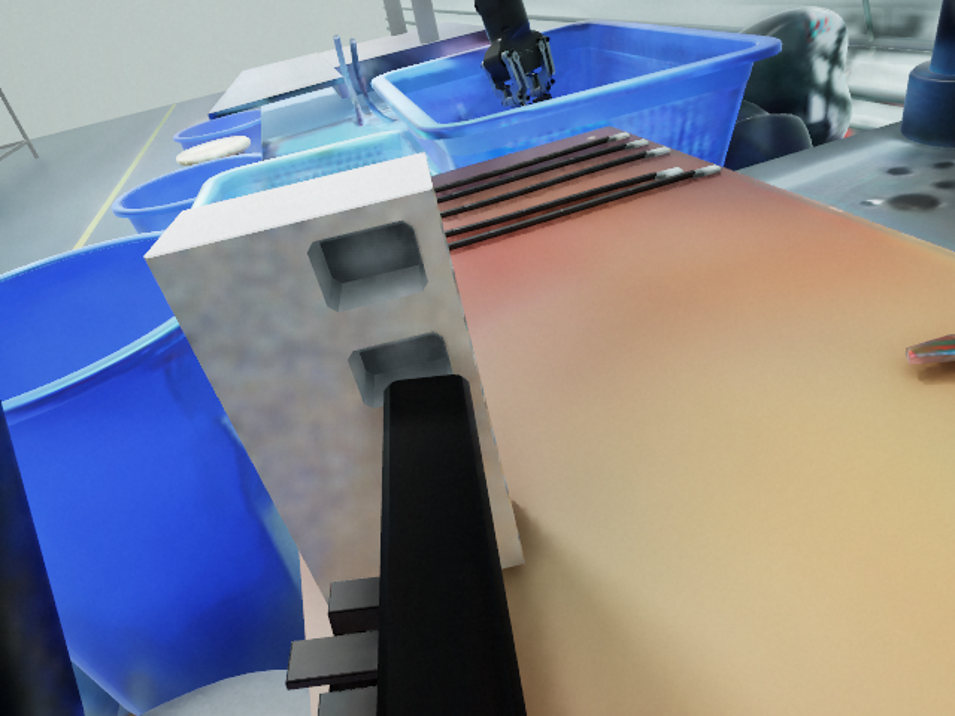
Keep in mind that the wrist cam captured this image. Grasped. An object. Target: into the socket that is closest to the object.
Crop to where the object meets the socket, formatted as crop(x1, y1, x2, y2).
crop(210, 280, 590, 660)
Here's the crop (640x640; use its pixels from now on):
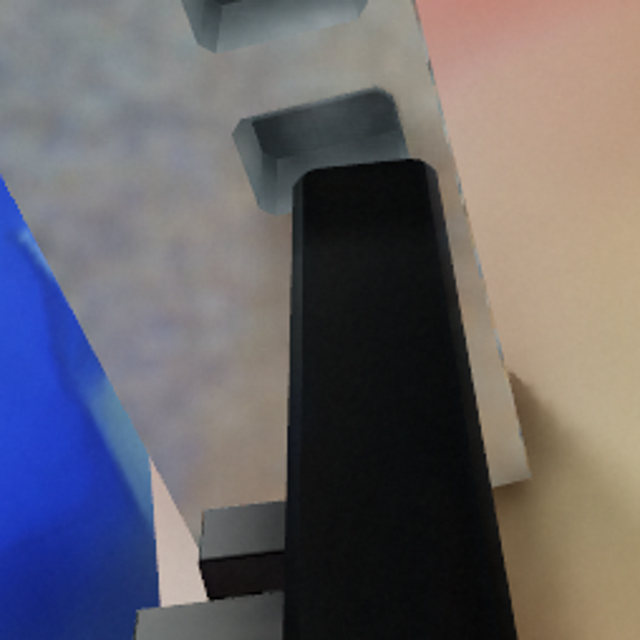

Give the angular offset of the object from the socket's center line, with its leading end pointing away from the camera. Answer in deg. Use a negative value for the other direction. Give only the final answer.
-1

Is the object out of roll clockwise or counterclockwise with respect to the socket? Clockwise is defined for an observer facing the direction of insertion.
clockwise

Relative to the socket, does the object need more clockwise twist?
No.

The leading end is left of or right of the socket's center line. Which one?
right

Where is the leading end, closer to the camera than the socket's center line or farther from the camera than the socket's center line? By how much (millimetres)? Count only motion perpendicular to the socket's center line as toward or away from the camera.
farther, 2.0 mm

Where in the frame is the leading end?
(367, 196)

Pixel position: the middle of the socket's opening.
(324, 153)

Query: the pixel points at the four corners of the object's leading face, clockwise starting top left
(295, 163), (430, 150), (435, 226), (307, 240)

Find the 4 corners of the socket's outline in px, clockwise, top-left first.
(226, 122), (389, 83), (416, 182), (263, 219)

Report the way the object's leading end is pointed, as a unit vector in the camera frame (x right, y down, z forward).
[-0.11, -0.54, 0.84]

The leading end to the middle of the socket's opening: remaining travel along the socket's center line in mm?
6.7 mm

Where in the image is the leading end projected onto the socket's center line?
(326, 184)

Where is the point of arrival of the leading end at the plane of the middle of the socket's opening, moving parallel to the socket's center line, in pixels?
(364, 164)
